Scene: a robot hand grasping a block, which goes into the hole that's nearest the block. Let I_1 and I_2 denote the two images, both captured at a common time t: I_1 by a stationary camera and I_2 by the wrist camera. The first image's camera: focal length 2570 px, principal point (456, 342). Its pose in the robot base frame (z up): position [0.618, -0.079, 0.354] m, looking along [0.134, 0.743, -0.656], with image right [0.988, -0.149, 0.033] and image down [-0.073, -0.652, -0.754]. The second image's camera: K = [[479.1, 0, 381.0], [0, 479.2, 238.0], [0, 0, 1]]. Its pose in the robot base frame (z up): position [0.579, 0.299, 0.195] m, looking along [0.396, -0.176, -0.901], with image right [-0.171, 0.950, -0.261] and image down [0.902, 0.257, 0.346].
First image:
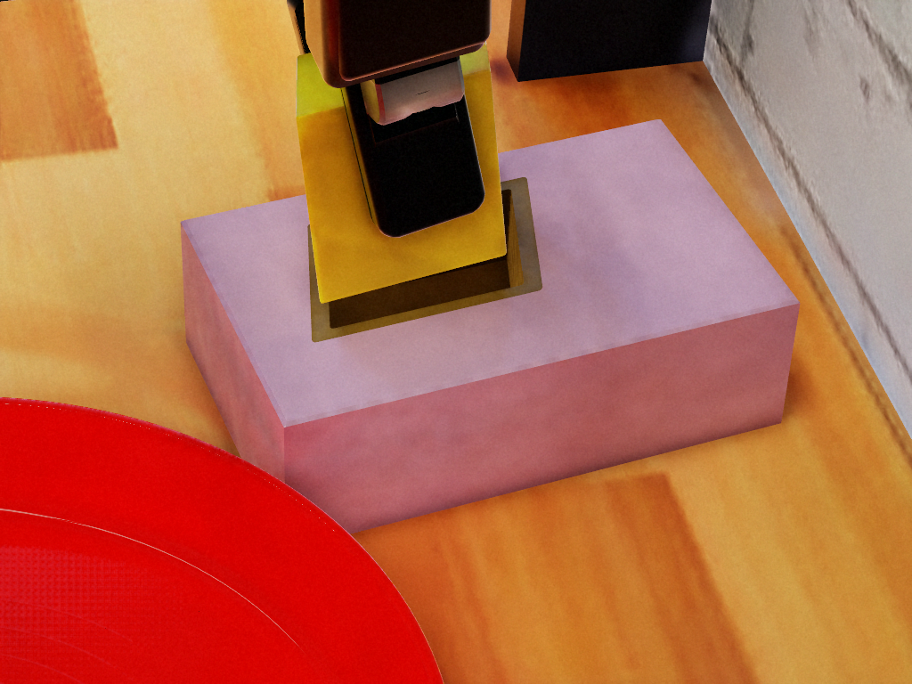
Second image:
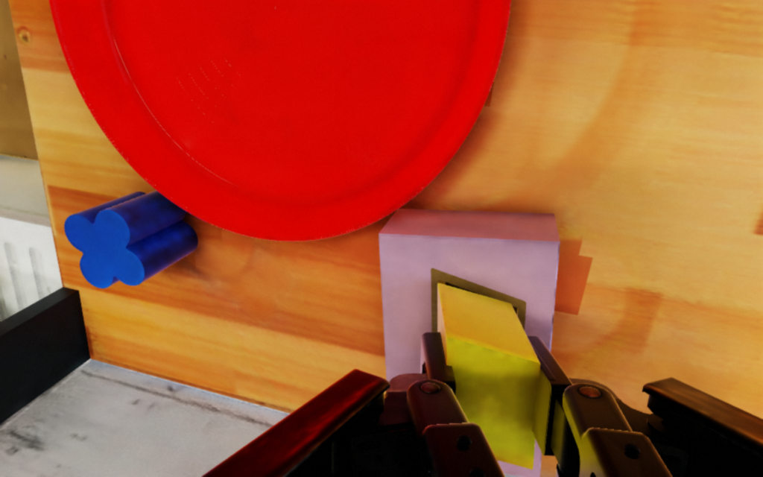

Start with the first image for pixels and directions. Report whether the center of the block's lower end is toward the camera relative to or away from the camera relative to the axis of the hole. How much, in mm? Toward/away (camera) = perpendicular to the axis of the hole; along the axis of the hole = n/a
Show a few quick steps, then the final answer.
The first image: leading end at (412, 246), hole at (423, 256)
The second image: leading end at (473, 339), hole at (476, 340)
Let g be the gap along the axis, d the offset away from the first image's camera, and s the offset to the right in the first image
s ≈ -2.4 mm
In the first image it looks 2.0 mm out along the axis: 0.78 g + 0.63 d = 2.0
In the second image it looks -1.2 mm across the axis (right is positive): 0.96 d - 0.27 s = -1.2
Solving: g = 4.1 mm, d = -1.9 mm
Answer: 1.9 mm toward
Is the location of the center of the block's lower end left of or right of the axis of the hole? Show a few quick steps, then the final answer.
Leading end at (412, 246), hole at (423, 256)
Gap along the axis ≈ 4.0 mm
Pushed straight in, it lands at (411, 262)
Its miss has a component of 11.9 px left
Scale that way ≈ 5.05 px/mm
Offset = 11.9 / 5.05 = 2.4 mm
Answer: Left
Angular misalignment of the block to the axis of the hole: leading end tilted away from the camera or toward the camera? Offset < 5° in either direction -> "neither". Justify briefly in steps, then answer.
Leading end at (412, 246)
10 mm back along its center line: (407, 200)
If it were straight, that would be at (413, 206)
The difference has a component of 6.0 px away from the camera
At about 3.16 px/mm, that's 6.0 / 3.16 = 1.9 mm
Its rear end leans asin(1.9 / 10) = 11° that way, so its leading end points toward the camera
Answer: Toward
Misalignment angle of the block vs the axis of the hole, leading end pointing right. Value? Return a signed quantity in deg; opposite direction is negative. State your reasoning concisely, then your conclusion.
Leading end at (412, 246)
10 mm back along its center line: (407, 200)
If it were straight, that would be at (413, 206)
The difference has a component of 6.2 px left
At about 5.14 px/mm, that's 6.2 / 5.14 = 1.2 mm
Its rear end leans asin(1.2 / 10) = 7° that way, so its leading end points right
Answer: 7
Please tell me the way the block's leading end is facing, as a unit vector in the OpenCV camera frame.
[0.09, 0.86, 0.50]
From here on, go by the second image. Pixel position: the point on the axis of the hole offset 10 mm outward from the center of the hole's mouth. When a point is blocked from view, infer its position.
(474, 355)
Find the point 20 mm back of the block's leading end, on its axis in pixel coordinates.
(481, 369)
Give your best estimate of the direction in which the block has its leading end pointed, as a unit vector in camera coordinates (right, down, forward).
[0.04, -0.31, 0.95]
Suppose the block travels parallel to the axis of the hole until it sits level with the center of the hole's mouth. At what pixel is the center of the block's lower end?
(474, 333)
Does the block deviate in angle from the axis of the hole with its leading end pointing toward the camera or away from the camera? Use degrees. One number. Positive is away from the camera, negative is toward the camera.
4
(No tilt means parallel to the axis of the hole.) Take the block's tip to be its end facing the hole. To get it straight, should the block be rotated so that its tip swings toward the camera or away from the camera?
Toward the camera
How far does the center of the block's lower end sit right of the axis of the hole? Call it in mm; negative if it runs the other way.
-1.2
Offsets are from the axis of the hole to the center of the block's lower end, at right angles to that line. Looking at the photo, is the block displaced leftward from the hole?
Yes
